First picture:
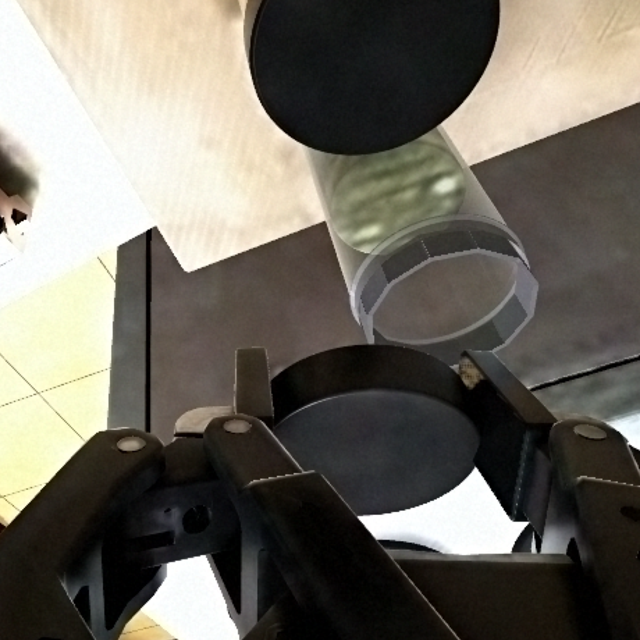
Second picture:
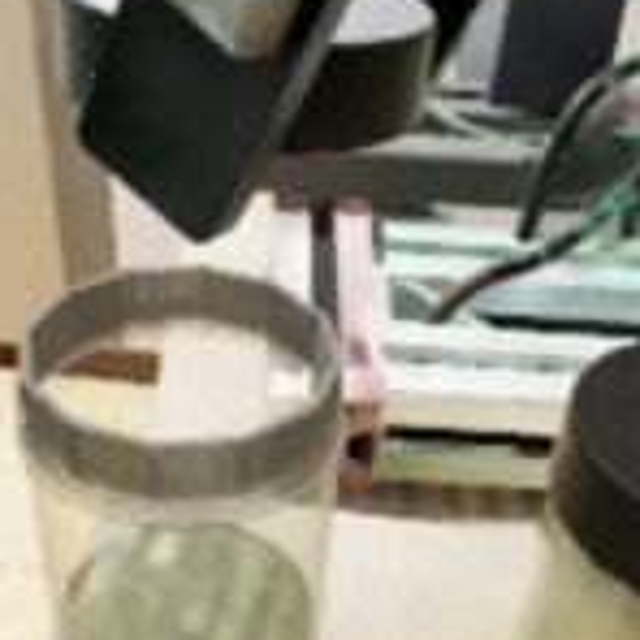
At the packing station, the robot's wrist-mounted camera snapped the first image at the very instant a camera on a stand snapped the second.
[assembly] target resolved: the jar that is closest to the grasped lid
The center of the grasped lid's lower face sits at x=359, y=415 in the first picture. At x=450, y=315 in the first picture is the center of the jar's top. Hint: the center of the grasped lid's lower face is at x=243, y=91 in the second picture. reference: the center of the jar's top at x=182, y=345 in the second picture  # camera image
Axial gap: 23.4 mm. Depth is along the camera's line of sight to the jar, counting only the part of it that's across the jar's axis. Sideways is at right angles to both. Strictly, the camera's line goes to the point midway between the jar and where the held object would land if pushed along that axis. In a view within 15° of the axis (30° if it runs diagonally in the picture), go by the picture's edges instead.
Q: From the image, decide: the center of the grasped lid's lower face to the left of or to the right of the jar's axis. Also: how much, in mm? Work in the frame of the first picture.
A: 29.3 mm left
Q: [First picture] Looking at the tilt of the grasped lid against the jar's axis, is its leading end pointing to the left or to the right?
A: right
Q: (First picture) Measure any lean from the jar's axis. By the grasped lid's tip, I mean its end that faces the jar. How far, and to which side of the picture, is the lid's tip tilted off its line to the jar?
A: 5° to the right
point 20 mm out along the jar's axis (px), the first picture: x=478, y=373
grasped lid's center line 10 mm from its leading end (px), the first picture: x=365, y=450
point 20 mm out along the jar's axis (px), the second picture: x=179, y=207
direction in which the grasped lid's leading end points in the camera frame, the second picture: [-0.10, 0.76, 0.64]
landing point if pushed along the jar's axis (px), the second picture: x=240, y=244
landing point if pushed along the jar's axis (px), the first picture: x=339, y=344
